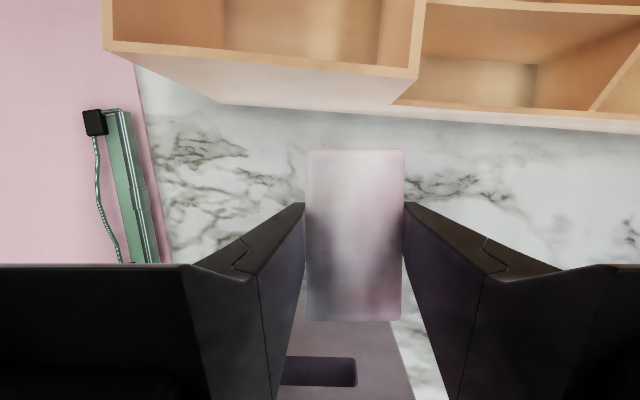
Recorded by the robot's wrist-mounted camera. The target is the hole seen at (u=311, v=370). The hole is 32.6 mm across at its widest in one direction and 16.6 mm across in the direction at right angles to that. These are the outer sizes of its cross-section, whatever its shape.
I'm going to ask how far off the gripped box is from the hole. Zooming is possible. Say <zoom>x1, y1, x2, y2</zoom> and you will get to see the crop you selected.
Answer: <zoom>190, 70, 520, 400</zoom>
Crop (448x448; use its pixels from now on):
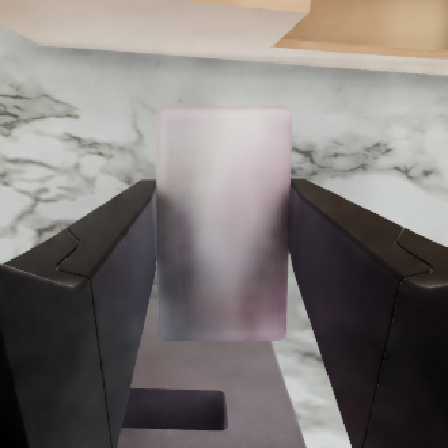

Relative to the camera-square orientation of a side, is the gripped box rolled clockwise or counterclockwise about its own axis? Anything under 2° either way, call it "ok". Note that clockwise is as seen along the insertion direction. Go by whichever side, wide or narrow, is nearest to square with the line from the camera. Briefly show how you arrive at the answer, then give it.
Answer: Across its leading end, its midline runs from (158, 330) to (281, 330)
Square to the camera, that would run from (159, 328) to (282, 333)
So it's rolled about 6° counterclockwise
=> counterclockwise

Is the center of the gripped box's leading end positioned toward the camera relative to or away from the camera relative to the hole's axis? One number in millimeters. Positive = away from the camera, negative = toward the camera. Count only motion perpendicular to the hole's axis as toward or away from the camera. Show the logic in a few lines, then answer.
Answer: Leading end at (220, 330), hole at (164, 407)
Gap along the axis ≈ 24.4 mm
Pushed straight in, it lands at (218, 422)
Its miss has a component of 13.2 px toward the camera
Scale that way ≈ 2.53 px/mm
Offset = 13.2 / 2.53 = 5.2 mm
=> -5.2

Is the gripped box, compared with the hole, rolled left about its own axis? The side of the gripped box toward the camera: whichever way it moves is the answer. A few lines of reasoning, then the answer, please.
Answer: Across its leading end, its midline runs from (158, 330) to (281, 330)
Matched to the hole, that would run from (159, 329) to (281, 331)
So it's rolled about 2° right
=> no

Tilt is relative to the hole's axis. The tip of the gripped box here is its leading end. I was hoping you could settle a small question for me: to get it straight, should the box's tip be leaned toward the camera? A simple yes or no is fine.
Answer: No

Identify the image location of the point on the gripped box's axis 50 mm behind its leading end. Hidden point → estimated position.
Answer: (221, 124)

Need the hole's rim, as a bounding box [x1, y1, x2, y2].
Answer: [96, 387, 229, 431]

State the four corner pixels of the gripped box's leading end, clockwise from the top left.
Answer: (159, 319), (274, 318), (287, 343), (157, 344)

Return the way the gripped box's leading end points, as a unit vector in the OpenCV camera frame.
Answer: [0.00, 0.99, 0.10]

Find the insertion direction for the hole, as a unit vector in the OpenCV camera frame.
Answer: [0.00, 0.99, 0.14]

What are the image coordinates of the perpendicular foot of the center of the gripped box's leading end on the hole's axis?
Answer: (164, 320)

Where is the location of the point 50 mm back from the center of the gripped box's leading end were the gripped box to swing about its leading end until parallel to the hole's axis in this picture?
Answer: (223, 124)
